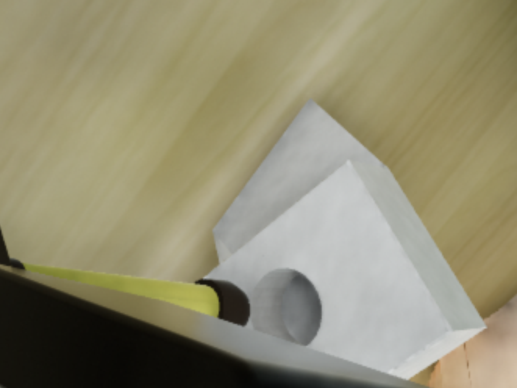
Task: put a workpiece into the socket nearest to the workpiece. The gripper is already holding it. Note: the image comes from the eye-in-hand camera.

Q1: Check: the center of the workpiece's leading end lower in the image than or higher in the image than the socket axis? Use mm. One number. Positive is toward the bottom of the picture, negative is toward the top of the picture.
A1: -1
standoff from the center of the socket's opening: 6 mm
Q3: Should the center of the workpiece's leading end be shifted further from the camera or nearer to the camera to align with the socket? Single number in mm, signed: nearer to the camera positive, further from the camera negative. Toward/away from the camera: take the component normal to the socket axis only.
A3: 10
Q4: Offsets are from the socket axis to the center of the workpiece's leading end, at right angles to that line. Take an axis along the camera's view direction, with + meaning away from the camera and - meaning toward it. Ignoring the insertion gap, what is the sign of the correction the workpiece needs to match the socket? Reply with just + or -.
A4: -
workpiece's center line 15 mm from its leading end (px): (183, 302)
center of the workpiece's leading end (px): (232, 310)
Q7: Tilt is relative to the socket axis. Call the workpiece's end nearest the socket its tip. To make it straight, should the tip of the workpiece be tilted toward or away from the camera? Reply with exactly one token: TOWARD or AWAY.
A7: AWAY
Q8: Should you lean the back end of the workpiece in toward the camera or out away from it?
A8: toward
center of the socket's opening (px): (285, 310)
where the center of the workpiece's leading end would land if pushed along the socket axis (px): (247, 309)
